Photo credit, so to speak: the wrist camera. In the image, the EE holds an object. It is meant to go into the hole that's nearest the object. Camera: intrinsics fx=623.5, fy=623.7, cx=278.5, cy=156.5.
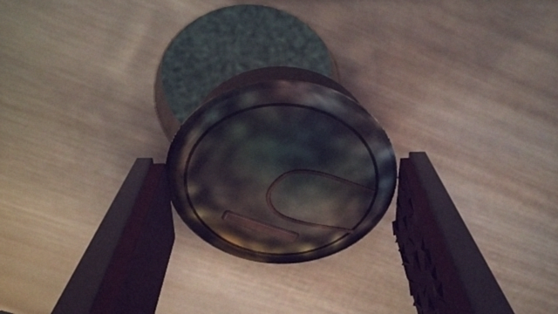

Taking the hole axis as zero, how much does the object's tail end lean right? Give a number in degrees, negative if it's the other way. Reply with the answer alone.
-5.2
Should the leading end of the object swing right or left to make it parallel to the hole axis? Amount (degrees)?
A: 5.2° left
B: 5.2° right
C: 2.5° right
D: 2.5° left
A
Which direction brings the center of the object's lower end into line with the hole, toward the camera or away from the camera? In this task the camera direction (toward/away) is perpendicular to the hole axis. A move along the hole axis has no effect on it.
toward
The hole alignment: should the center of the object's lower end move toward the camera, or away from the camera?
toward
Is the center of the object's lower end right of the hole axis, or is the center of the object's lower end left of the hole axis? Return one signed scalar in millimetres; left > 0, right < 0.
-6.0
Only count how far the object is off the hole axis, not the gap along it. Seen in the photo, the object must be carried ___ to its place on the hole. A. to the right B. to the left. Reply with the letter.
B
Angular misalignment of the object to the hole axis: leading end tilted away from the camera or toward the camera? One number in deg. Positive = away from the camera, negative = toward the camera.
-9.4
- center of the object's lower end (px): [280, 147]
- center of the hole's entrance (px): [248, 97]
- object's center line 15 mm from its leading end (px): [279, 188]
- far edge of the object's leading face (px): [288, 215]
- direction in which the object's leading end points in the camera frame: [0.01, -0.59, 0.81]
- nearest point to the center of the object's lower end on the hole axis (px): [249, 116]
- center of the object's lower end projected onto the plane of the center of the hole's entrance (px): [276, 127]
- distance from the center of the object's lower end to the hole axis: 10.5 mm
